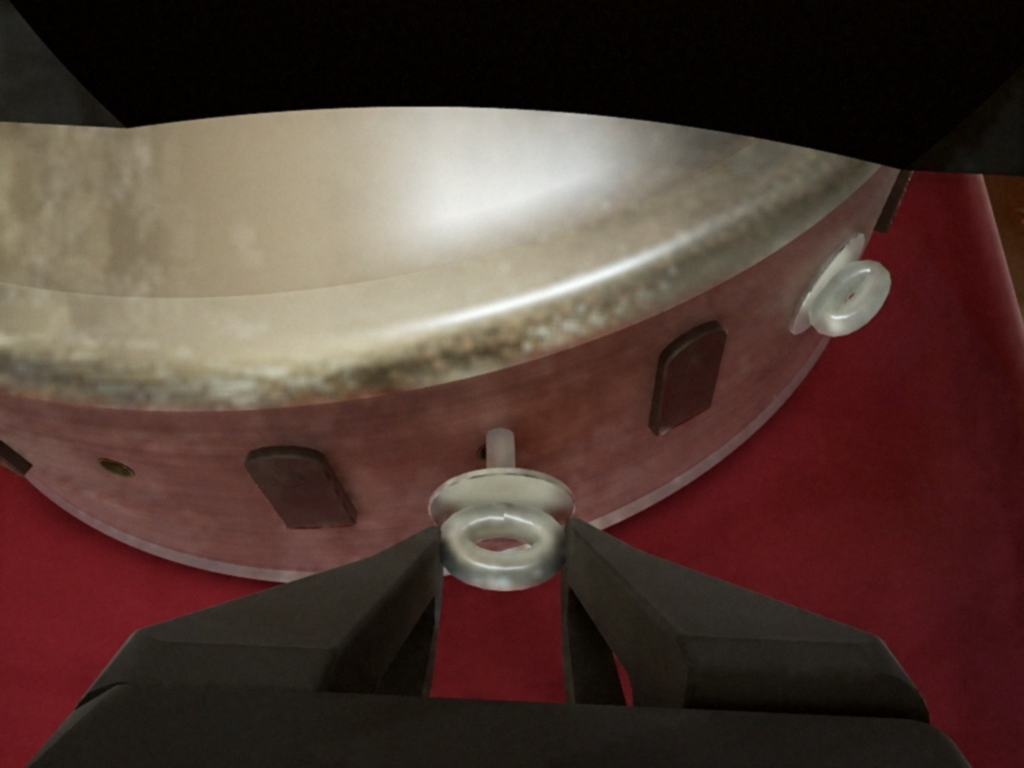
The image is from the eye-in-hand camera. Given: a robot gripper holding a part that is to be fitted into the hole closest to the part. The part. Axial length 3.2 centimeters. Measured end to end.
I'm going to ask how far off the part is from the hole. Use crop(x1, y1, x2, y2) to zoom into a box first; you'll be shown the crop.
crop(400, 350, 640, 590)
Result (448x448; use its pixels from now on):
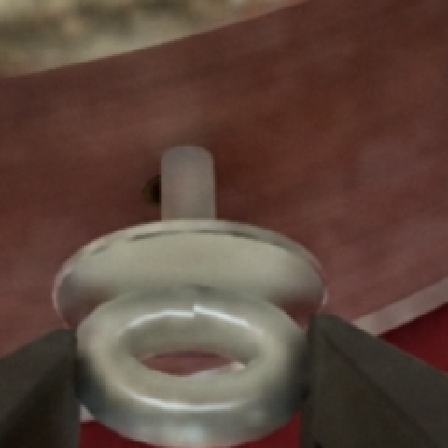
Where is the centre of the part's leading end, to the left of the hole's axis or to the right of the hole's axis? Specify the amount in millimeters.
Right, 1.9 mm
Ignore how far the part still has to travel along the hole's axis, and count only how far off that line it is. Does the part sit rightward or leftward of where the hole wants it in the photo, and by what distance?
Rightward, 1.9 mm
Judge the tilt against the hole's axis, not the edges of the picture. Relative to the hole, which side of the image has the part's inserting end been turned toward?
Right
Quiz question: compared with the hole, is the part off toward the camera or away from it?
Toward it
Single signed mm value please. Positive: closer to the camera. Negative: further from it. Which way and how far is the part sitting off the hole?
7.8
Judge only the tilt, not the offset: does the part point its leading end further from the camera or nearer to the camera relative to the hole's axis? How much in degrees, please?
Further, 3°
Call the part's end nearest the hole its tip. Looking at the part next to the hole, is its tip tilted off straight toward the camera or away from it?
Its tip is tilted off away from the camera.
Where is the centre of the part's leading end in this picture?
(187, 160)
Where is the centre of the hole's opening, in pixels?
(177, 189)
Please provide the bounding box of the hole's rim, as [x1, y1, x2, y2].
[150, 174, 203, 204]
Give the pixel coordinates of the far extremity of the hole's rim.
(181, 202)
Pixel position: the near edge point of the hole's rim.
(172, 176)
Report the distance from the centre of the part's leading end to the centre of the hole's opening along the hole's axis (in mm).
1.3 mm
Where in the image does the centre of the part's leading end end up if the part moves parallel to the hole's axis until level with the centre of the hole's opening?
(184, 149)
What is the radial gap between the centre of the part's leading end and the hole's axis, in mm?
8.1 mm
